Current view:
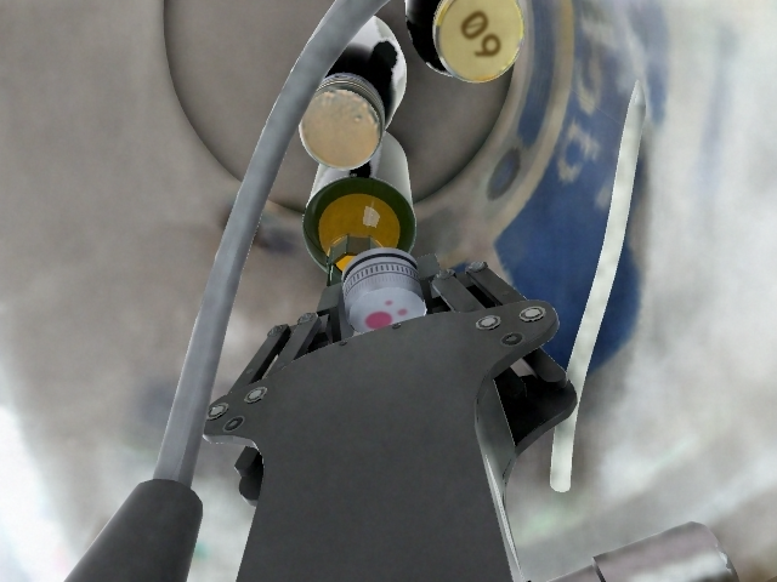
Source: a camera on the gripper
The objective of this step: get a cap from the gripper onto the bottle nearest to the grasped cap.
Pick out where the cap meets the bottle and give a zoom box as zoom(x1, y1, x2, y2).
zoom(290, 210, 460, 380)
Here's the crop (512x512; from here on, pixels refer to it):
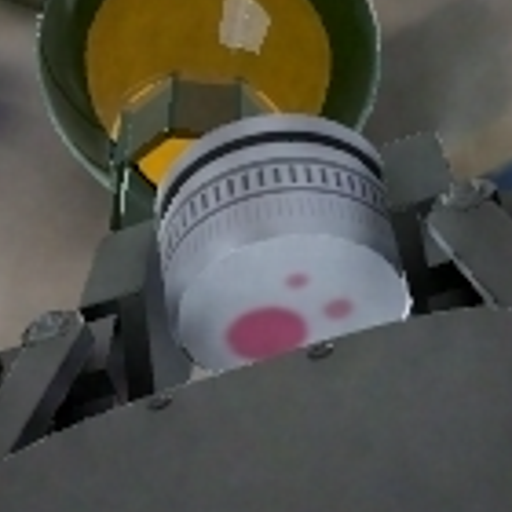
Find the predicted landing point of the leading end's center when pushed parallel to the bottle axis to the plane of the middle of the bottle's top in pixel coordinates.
[273, 184]
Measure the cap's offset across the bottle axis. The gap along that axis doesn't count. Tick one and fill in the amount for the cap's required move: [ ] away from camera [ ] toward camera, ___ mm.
Away from camera, 3.9 mm
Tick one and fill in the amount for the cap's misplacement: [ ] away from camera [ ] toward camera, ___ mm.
Toward camera, 3.9 mm
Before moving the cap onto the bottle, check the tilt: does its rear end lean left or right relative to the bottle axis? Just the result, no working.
Right
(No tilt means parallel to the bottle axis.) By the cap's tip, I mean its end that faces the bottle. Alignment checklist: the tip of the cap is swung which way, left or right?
left
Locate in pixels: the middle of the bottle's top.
[198, 206]
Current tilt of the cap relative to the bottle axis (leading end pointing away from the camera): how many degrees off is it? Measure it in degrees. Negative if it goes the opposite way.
-11
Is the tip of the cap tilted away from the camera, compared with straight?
No
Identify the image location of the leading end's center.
[273, 202]
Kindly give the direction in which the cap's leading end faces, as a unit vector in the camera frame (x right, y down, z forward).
[-0.13, -0.72, 0.68]
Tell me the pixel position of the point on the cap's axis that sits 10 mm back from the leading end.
[283, 261]
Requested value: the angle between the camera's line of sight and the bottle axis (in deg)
34
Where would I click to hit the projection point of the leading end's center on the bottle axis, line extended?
[196, 224]
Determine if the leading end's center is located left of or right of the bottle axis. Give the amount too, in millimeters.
9.3 mm right
